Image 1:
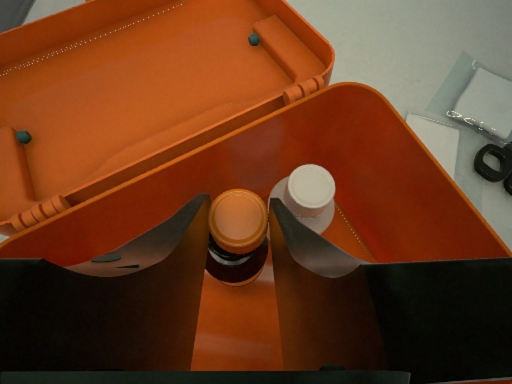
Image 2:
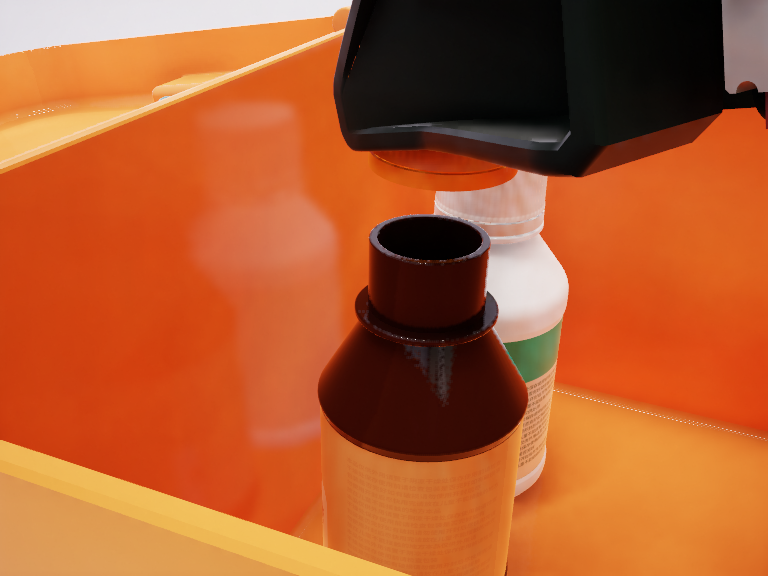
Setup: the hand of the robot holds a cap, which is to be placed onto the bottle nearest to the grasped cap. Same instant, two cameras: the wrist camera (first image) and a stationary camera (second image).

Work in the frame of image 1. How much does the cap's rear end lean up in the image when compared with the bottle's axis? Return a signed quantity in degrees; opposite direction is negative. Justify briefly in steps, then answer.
Bottom at (239, 224)
10 mm back along its center line: (238, 220)
If it were straight, that would be at (238, 219)
The difference has a component of 0.3 px down in the image
At about 2.04 px/mm, that's 0.3 / 2.04 = 0.1 mm
Its rear end leans asin(0.1 / 10) = 1° that way, so its bottom points up in the image
So: -1
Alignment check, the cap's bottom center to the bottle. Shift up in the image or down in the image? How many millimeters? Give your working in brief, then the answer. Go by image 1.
Bottom at (239, 224), bottle at (230, 235)
Gap along the axis ≈ 13.1 mm
Pushed straight on, it lands at (240, 230)
Its miss has a component of 5.4 px up in the image
Scale that way ≈ 1.81 px/mm
Offset = 5.4 / 1.81 = 3.0 mm
So: down, 3.0 mm
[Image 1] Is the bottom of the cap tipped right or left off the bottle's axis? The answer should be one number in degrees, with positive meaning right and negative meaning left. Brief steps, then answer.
Bottom at (239, 224)
10 mm back along its center line: (238, 220)
If it were straight, that would be at (238, 219)
The difference has a component of 0.1 px left
At about 2.09 px/mm, that's 0.1 / 2.09 = 0.0 mm
Its rear end leans asin(0.0 / 10) = 0° that way
So: 0
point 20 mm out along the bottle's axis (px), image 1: (228, 227)
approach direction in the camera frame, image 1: [-0.02, 0.33, 0.94]
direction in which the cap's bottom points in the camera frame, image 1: [-0.01, 0.32, 0.95]
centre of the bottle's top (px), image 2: (429, 237)
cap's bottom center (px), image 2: (442, 164)
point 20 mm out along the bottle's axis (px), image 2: (434, 138)
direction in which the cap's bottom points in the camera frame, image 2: [-0.03, 0.88, 0.48]
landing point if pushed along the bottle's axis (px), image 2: (439, 226)
